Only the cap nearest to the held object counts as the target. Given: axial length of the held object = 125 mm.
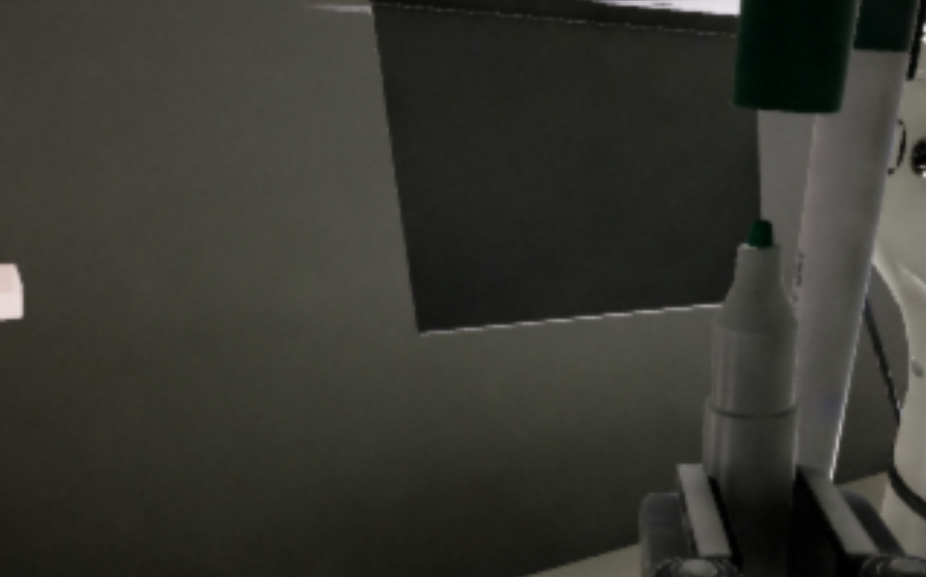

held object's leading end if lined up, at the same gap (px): [772, 223]
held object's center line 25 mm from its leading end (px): [754, 373]

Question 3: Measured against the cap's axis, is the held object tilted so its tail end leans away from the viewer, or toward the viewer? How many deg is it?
0.7° toward
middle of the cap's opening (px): [785, 108]

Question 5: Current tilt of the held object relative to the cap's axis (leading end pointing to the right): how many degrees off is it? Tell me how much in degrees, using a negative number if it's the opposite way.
-3.5

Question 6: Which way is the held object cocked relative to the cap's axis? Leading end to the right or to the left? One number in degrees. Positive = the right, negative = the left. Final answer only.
-3.5
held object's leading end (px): [762, 219]
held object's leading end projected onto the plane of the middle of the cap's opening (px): [774, 106]
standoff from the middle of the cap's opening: 16 mm
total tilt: 3.6°
